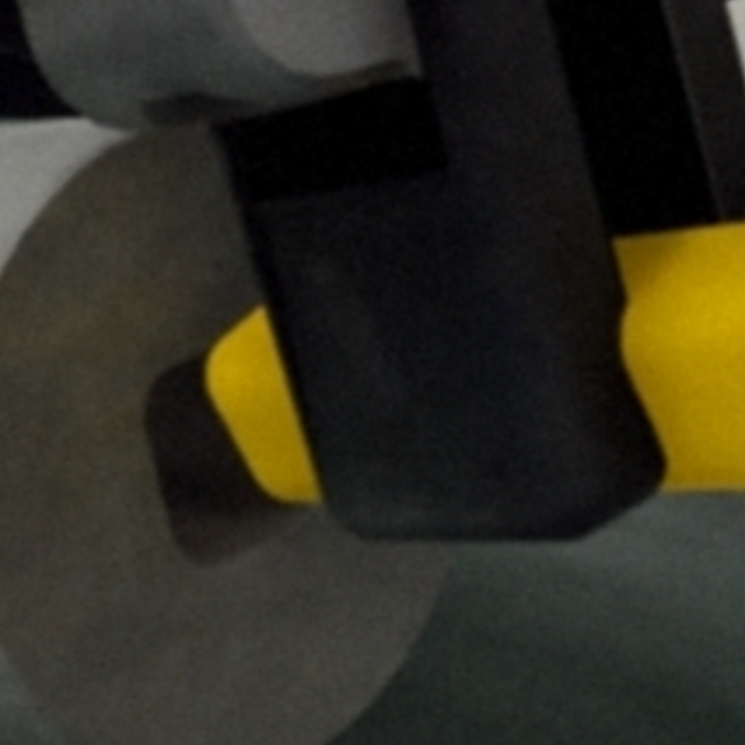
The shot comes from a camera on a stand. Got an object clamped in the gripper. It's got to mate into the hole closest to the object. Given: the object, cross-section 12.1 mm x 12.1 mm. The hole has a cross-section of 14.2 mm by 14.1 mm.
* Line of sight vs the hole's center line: 41°
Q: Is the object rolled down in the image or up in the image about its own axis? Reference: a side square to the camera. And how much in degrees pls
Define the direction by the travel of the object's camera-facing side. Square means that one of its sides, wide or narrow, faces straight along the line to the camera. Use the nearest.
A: 30° down
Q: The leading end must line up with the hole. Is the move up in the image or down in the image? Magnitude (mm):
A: 3.8 mm down
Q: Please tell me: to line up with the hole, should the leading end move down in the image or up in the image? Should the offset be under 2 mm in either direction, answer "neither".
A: Down
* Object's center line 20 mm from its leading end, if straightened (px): [496, 398]
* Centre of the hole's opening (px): [236, 446]
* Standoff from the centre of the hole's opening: 7.6 mm
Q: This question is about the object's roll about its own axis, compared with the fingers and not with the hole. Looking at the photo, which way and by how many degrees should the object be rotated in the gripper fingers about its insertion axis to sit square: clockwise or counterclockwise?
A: clockwise, 14°
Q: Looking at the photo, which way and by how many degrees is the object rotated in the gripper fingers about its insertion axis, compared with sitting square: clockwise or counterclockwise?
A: counterclockwise, 14°
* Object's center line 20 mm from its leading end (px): [490, 373]
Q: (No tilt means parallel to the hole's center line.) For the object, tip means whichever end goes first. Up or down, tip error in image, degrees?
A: Down 4°
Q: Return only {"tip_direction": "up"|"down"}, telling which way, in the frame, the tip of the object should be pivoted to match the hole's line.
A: {"tip_direction": "up"}
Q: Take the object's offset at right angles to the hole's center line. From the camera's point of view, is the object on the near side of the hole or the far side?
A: The near side.
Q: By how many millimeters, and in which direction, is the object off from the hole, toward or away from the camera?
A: 3.4 mm toward the camera
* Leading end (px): [275, 390]
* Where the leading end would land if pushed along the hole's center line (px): [199, 388]
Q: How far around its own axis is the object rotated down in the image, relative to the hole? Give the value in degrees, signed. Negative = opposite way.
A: 14
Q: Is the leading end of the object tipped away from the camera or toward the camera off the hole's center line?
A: Away
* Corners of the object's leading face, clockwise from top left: [178, 365], [289, 272], [365, 414], [259, 512]
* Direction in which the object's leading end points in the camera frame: [-0.69, 0.07, 0.72]
